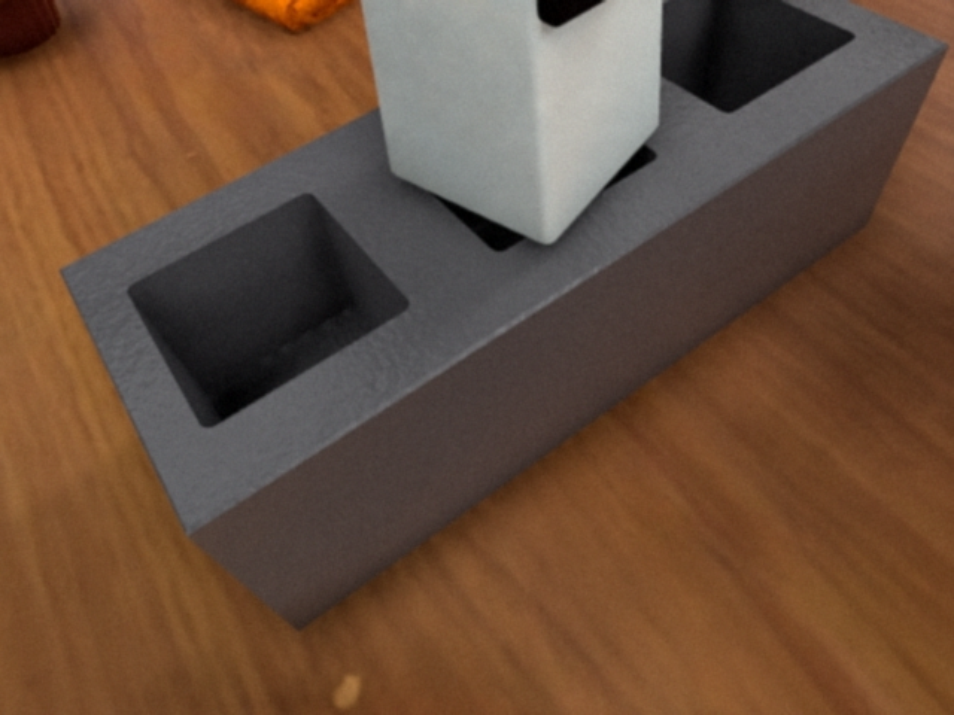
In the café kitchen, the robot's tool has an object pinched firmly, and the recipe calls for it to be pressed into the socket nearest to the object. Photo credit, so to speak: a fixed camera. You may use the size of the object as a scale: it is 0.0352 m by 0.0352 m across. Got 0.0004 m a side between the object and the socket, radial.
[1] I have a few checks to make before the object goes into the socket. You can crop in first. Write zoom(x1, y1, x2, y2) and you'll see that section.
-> zoom(280, 0, 850, 570)
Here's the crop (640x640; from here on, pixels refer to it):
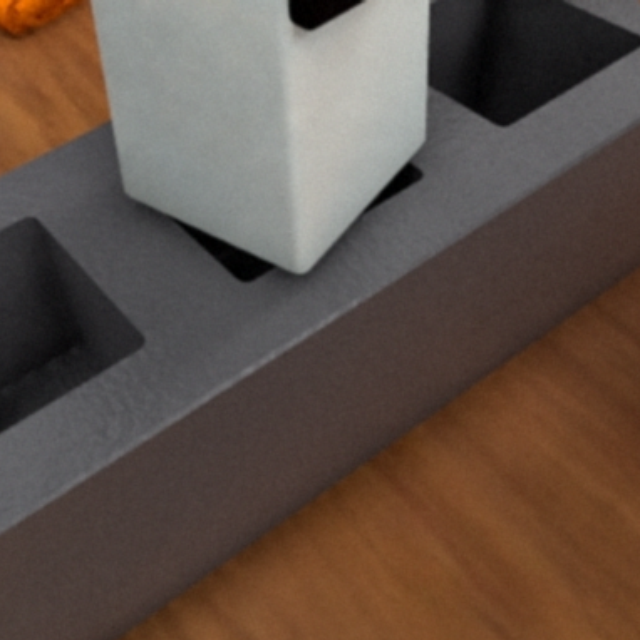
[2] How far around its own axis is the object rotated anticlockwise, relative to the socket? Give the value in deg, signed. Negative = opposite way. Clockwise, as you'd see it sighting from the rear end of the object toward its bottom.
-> 17
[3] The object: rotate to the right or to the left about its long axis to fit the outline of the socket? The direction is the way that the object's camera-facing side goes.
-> left
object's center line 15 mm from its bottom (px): [268, 86]
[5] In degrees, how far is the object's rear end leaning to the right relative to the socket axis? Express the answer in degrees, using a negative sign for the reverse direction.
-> 0
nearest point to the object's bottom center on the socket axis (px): [267, 164]
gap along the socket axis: 1.4 mm
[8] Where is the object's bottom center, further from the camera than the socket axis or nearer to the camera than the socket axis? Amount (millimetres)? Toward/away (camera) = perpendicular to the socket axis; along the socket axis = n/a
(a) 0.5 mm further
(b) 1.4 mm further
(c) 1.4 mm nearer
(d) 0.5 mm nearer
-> c
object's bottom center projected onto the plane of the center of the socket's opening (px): [274, 176]
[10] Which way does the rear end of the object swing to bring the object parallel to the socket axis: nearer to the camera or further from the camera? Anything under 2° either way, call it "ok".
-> ok
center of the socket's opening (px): [267, 171]
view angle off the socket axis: 51°
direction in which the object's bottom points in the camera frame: [0.11, 0.56, 0.82]
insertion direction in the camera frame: [0.11, 0.58, 0.81]
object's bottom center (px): [274, 169]
